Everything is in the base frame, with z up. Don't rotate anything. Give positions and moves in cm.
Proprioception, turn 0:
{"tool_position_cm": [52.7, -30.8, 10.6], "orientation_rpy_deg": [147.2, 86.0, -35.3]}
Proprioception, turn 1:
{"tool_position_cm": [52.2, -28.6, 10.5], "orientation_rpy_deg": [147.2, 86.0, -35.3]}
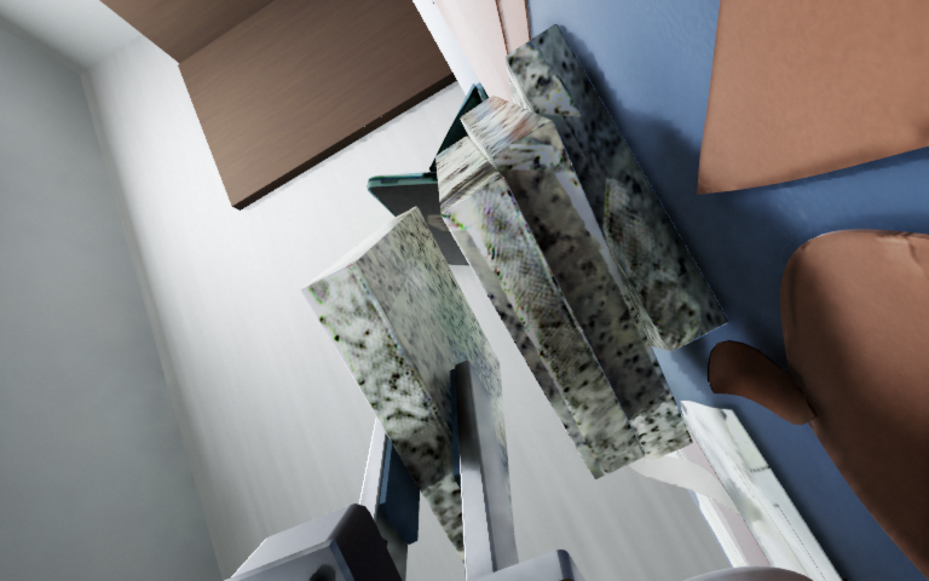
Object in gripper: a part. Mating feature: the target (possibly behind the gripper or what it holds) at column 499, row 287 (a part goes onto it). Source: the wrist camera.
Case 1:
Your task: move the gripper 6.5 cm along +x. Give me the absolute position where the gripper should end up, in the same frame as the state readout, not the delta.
[58.7, -28.6, 10.5]

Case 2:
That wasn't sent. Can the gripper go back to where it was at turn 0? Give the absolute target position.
[52.7, -30.8, 10.6]
